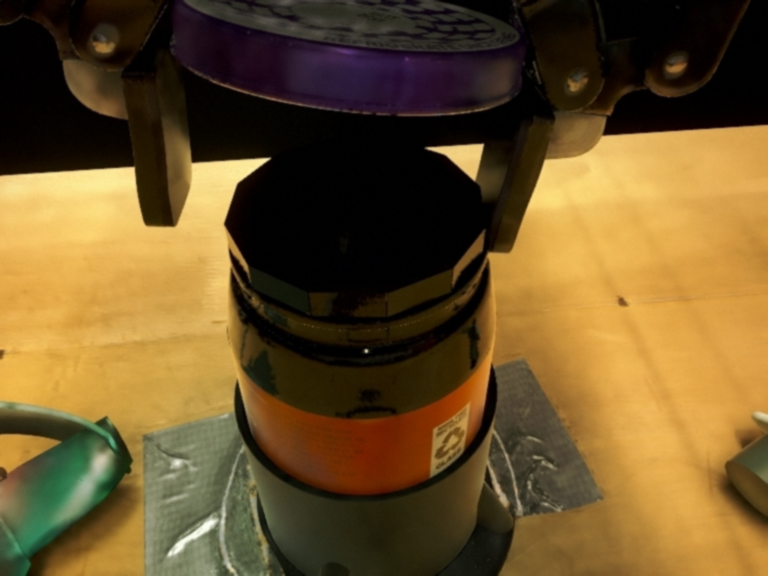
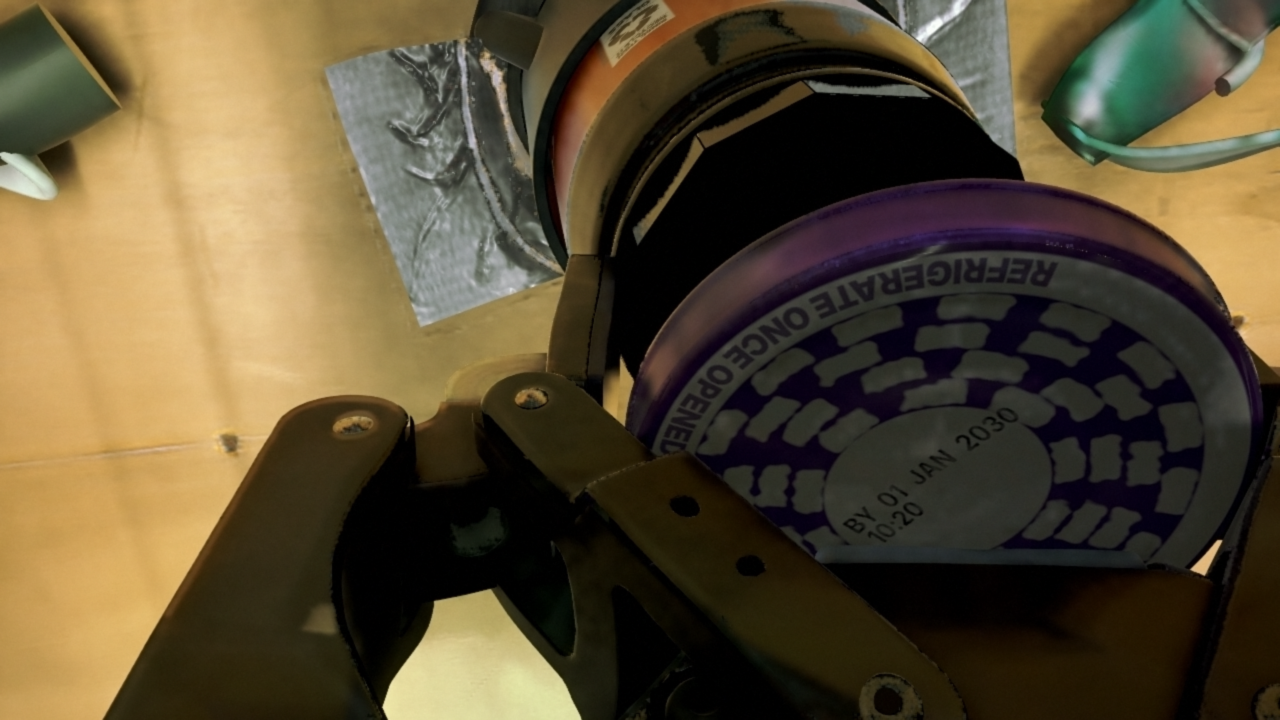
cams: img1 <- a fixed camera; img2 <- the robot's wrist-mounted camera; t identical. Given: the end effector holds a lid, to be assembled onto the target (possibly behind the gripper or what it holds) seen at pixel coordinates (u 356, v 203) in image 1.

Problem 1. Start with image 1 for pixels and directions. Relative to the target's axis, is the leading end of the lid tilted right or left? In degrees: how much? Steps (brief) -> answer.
Leading end at [350, 60]
10 mm back along its center line: [355, 5]
If it were straight, that would be at [348, 7]
The difference has a component of 7.3 px right
At about 5.39 px/mm, that's 7.3 / 5.39 = 1.4 mm
Its back end leans asin(1.4 / 10) = 8° that way, so its leading end points left
=> 8° left
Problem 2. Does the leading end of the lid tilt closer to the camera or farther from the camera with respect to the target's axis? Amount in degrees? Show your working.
If it were straight, the lid would be seen about 65° from end-on
It's seen about 77° from end-on
Its back end leans 77 - 65 = 12° farther from the camera, so its leading end points closer to the camera
=> 12° closer
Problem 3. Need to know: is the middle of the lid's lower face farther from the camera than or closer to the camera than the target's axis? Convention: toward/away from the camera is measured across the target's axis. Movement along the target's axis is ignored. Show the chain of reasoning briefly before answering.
Image 1: leading end at [350, 60], target at [356, 203]
Image 2: leading end at [922, 438], target at [840, 304]
Let g be the gap along the axis, d the offset away from image 1's camera, and s the offset to the right in image 1
s ≈ 0.1 mm
In image 1 it looks 27.8 mm out along the axis: 0.8 g + 0.6 d = 27.8
In image 2 it looks -1.0 mm across the axis (right is positive): -0.56 d - 0.83 s = -1.0
Solving: g = 33.5 mm, d = 1.6 mm
=> Farther
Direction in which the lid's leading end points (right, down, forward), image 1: [-0.12, 0.84, 0.53]
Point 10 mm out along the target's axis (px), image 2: [861, 335]
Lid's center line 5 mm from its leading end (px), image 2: [930, 470]
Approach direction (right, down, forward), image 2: [-0.12, -0.45, 0.88]
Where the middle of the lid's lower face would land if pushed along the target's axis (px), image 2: [838, 314]
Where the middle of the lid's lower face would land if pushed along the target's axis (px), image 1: [356, 199]
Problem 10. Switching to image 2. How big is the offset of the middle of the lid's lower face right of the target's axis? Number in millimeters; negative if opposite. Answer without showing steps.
-0.1
